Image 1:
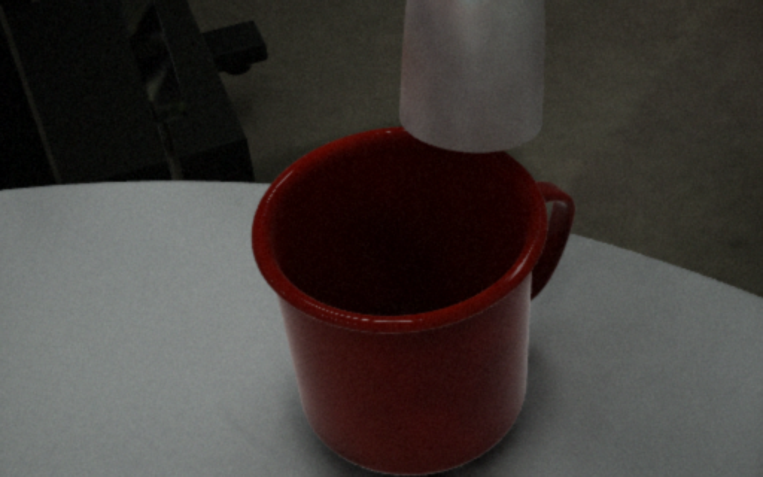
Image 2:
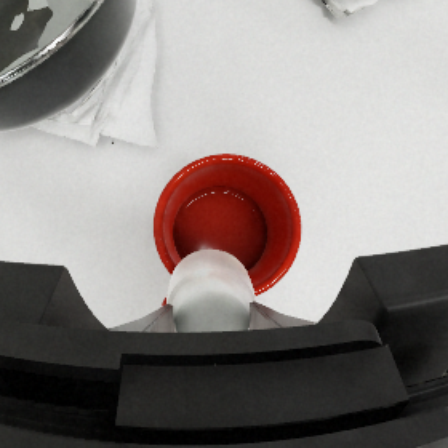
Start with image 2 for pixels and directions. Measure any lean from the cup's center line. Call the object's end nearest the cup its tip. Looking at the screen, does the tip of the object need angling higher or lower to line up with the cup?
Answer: Lower

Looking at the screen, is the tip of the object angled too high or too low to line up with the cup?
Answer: Too high

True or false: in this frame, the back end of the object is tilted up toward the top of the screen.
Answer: False

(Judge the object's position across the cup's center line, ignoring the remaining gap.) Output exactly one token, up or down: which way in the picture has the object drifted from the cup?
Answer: down

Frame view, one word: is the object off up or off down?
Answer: down

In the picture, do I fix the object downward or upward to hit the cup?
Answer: Fix it upward in the picture.

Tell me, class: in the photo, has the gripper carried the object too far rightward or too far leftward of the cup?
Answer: It has carried it too far leftward.

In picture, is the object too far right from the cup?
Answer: No
